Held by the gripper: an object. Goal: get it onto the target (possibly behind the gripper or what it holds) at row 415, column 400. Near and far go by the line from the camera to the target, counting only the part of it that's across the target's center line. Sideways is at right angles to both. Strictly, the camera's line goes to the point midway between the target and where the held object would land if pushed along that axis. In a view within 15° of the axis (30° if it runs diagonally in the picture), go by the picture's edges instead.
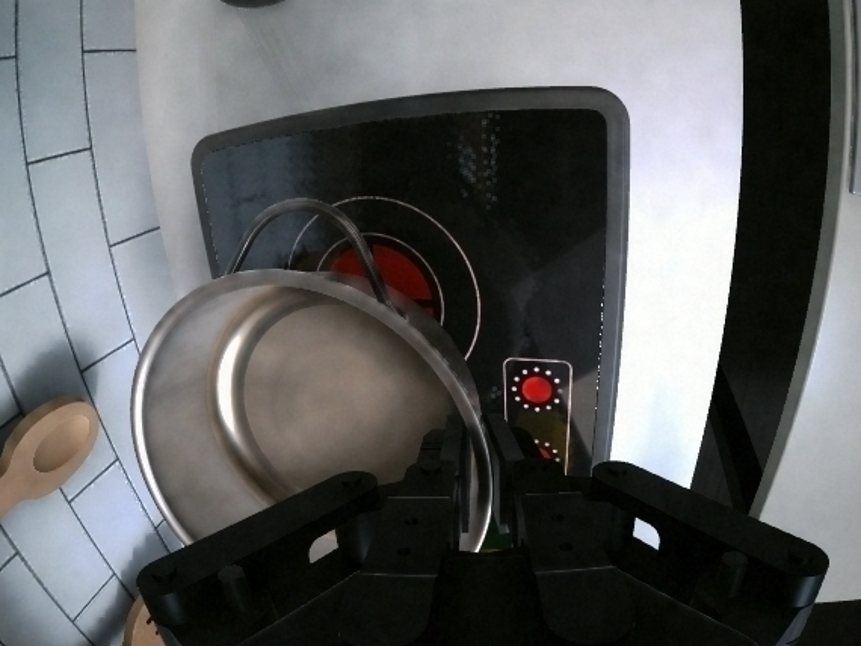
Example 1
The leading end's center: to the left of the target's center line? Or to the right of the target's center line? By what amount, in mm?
left, 21.5 mm

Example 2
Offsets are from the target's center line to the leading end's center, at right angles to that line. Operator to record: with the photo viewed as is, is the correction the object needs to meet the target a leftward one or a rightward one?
Rightward

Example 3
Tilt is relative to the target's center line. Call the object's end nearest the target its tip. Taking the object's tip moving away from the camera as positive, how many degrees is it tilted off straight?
15°

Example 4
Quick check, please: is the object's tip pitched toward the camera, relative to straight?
No

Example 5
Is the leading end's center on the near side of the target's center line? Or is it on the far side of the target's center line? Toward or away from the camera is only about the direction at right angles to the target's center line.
near side

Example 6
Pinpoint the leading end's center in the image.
[339, 412]

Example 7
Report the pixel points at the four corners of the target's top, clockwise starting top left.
[197, 154], [606, 108], [574, 604], [310, 557]

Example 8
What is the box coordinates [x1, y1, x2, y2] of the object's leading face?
[230, 285, 466, 518]

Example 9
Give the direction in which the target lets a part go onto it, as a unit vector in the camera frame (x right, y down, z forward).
[0.23, -0.46, 0.86]

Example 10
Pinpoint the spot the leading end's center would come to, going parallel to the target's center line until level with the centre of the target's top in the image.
[379, 365]
